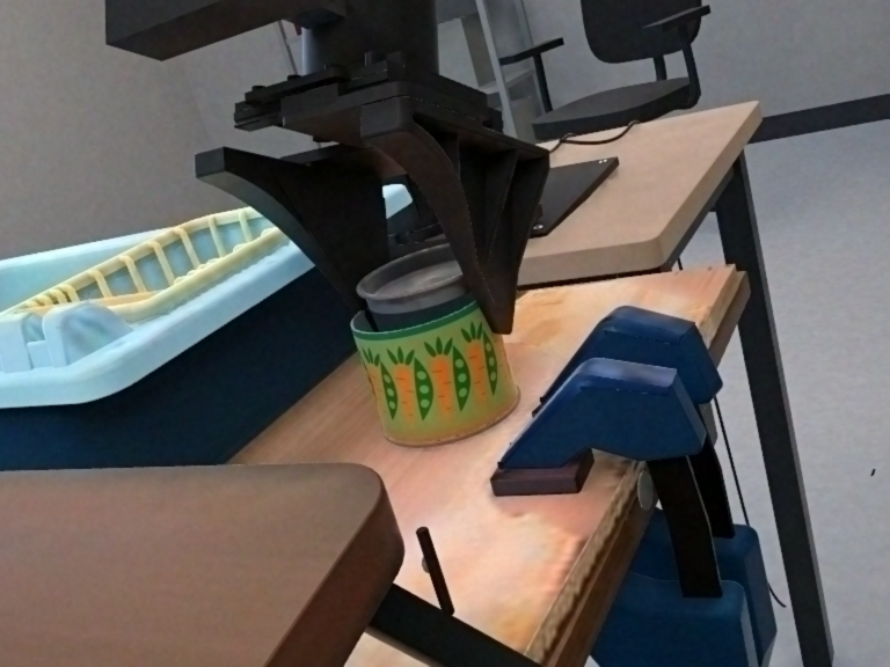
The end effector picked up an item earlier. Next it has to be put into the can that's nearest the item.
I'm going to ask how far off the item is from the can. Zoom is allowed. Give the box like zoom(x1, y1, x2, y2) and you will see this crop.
zoom(310, 180, 560, 430)
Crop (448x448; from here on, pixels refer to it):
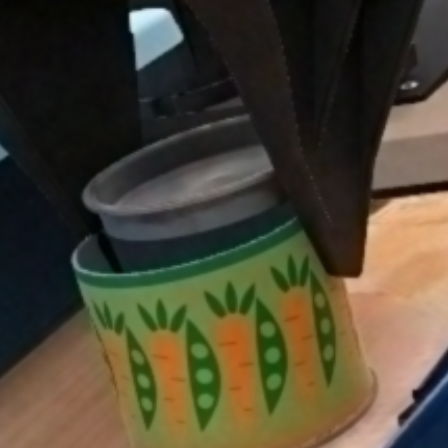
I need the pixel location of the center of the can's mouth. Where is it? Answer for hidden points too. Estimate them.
[194, 222]
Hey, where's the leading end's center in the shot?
[218, 192]
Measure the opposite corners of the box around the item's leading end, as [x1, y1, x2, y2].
[105, 147, 333, 241]
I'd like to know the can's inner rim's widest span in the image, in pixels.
247
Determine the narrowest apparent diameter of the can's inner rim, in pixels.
69
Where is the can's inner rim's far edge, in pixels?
[186, 191]
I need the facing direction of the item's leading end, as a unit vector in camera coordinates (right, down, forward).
[0.29, 0.90, 0.32]
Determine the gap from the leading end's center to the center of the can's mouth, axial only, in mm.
3.2
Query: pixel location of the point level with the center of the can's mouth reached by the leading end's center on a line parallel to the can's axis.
[221, 204]
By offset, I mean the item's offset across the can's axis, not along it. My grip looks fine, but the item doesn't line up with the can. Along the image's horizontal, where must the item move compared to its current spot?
To the left of it.
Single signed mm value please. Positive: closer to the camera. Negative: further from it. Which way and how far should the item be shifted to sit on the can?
9.0
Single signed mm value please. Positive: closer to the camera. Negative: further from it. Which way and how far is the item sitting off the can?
-9.0
